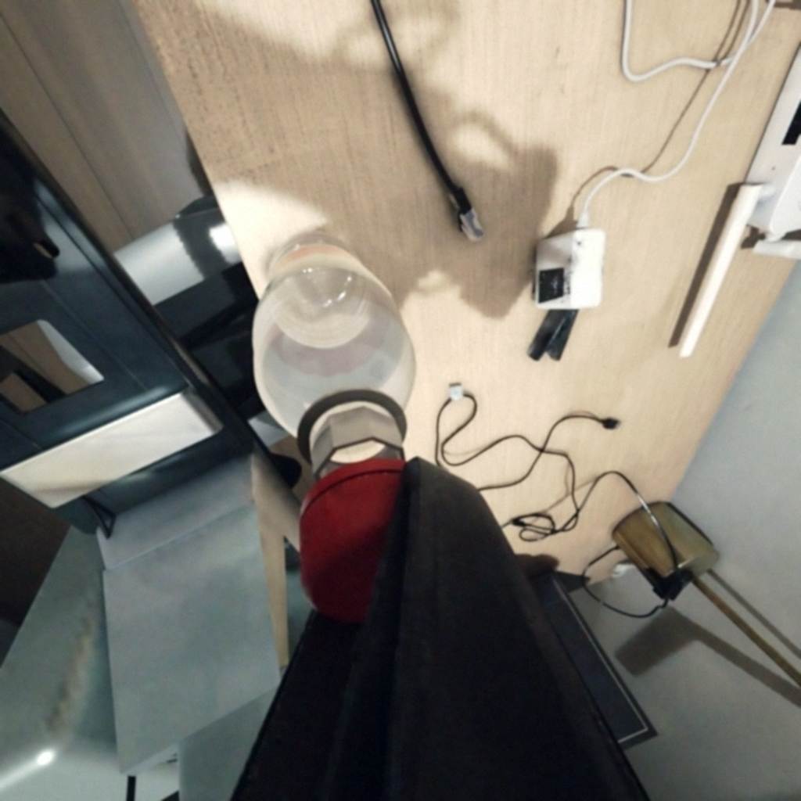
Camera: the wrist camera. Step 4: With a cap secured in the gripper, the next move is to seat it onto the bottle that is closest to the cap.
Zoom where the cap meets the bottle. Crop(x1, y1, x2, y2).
crop(270, 370, 470, 570)
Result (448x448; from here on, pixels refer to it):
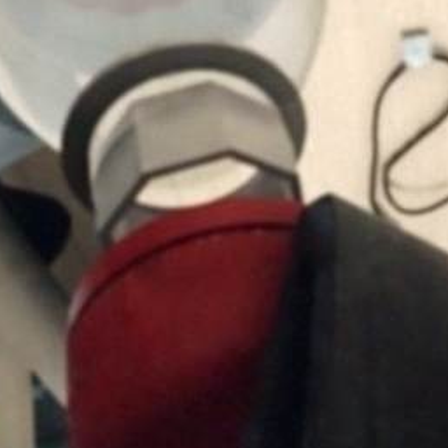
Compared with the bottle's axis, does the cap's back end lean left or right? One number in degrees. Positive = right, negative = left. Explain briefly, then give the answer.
Leading end at [228, 313]
10 mm back along its center line: [245, 402]
If it were straight, that would be at [250, 403]
The difference has a component of 4.8 px left
At about 11.36 px/mm, that's 4.8 / 11.36 = 0.4 mm
Its back end leans asin(0.4 / 10) = 2° that way, so its leading end points right
Final answer: -2
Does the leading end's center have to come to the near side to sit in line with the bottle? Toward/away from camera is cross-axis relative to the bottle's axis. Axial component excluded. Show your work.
Leading end at [228, 313], bottle at [209, 233]
Gap along the axis ≈ 14.6 mm
Pushed straight on, it lands at [203, 210]
Its miss has a component of 23.2 px to the near side
Scale that way ≈ 6.0 px/mm
Offset = 23.2 / 6.0 = 3.9 mm
Final answer: No
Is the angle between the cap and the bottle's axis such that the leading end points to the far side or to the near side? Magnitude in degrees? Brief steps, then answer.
If it were straight, the cap would be seen about 53° from end-on
It's seen about 51° from end-on
Its back end leans 53 - 51 = 2° to the near side, so its leading end points to the far side
Final answer: 2° to the far side
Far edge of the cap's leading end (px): [249, 401]
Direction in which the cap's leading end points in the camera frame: [-0.22, -0.53, 0.82]
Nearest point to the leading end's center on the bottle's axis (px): [234, 336]
